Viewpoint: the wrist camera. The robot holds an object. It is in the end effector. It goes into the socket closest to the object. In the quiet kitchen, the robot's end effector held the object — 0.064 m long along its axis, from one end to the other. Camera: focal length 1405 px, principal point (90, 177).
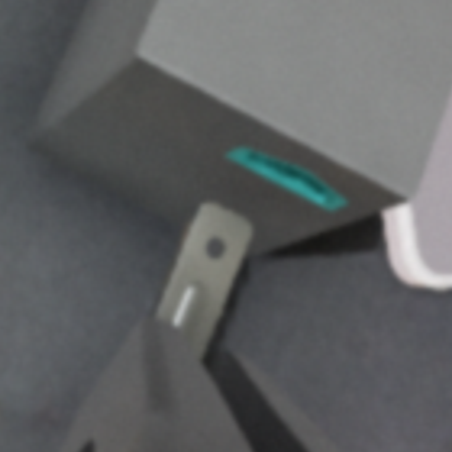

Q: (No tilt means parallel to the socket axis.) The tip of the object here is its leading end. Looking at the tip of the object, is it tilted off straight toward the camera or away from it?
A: Toward

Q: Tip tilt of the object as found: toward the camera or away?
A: As found, the tip is tilted 8° toward the camera.

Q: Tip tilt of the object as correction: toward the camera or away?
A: As correction, the tip should be tilted 8° away from the camera.

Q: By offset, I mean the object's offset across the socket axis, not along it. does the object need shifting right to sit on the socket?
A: yes

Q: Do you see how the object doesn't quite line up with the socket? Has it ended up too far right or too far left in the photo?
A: It's ended up too far left.

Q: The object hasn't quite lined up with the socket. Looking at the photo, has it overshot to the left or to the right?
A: It has overshot to the left.
